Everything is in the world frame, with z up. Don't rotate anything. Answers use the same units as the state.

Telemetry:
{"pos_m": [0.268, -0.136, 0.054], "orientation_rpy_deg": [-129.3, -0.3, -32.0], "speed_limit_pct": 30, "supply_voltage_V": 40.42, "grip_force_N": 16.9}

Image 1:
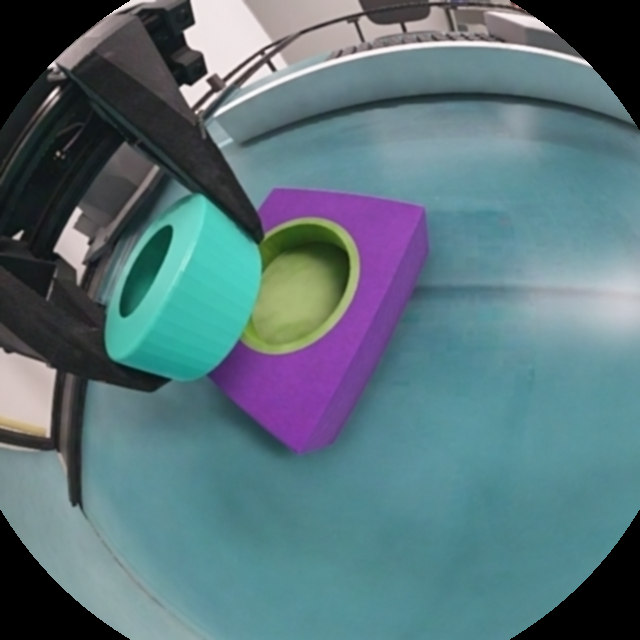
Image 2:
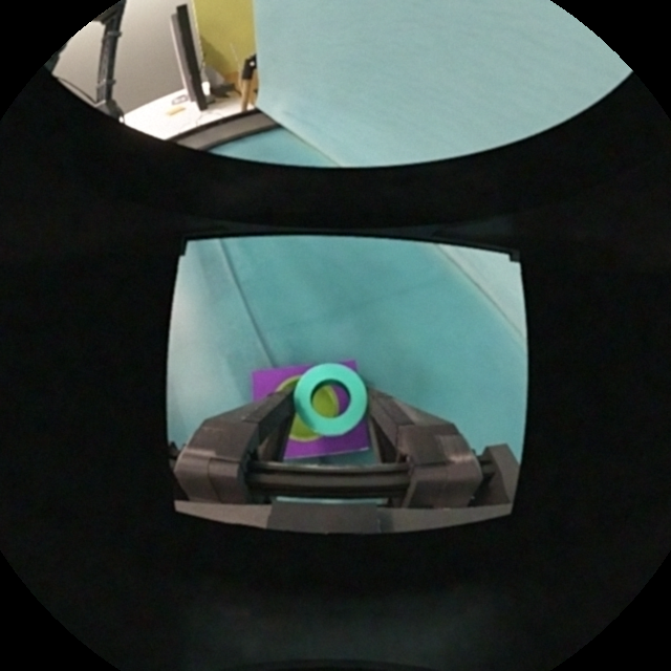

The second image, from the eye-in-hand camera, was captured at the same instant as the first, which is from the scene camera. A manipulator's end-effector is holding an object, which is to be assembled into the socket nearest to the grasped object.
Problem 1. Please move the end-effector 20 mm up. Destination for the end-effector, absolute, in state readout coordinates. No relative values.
[0.268, -0.136, 0.074]
